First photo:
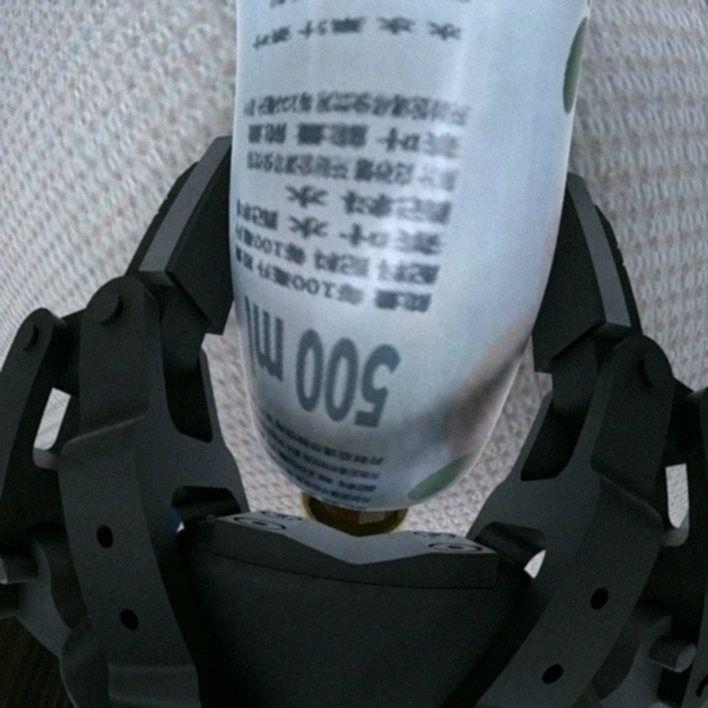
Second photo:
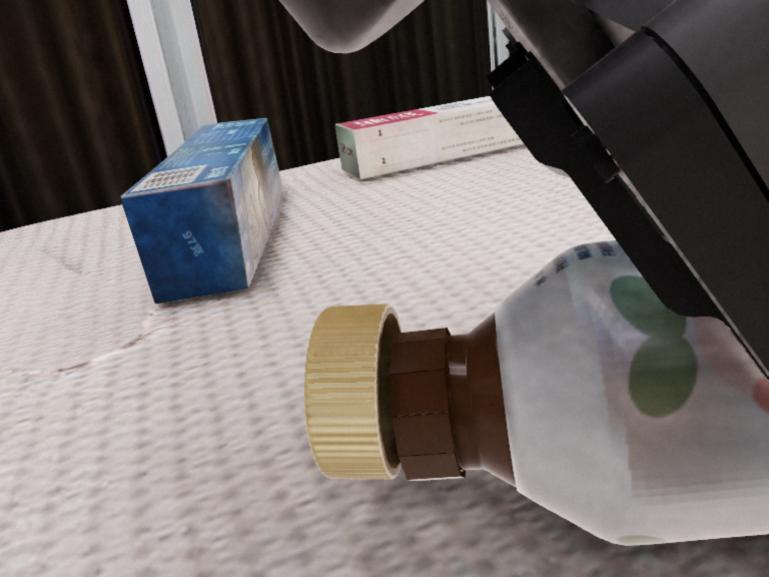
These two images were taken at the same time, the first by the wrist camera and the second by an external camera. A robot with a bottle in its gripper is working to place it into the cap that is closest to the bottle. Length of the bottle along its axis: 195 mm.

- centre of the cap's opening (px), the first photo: (356, 493)
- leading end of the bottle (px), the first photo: (361, 481)
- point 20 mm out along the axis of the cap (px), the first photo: (362, 458)
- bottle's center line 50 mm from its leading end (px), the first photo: (375, 373)
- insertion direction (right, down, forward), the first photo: [-0.09, 0.82, 0.57]
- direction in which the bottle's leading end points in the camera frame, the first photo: [-0.05, 0.78, 0.62]
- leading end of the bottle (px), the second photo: (405, 406)
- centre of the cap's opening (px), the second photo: (394, 389)
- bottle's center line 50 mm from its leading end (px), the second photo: (642, 384)
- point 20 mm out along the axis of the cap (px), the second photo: (485, 387)
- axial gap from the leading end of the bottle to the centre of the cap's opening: 0.23 cm
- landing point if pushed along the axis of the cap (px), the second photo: (395, 406)
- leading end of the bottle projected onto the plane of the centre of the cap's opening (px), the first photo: (360, 485)

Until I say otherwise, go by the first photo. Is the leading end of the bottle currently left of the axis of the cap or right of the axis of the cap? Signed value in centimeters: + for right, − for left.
+0.08

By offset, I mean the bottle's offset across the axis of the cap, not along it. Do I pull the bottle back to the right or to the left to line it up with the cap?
left

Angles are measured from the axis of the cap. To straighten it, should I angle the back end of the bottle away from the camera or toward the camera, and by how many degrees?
Away from the camera, 4 degrees

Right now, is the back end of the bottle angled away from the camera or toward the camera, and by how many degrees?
Toward the camera, 4 degrees

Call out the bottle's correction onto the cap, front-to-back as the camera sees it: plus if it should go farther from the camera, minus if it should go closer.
-3.8 mm

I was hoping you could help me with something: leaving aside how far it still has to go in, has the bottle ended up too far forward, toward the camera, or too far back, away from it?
back

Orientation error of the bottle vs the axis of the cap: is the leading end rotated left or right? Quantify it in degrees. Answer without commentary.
right, 1°

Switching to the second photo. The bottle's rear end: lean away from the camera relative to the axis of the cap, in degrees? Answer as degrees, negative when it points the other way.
-1
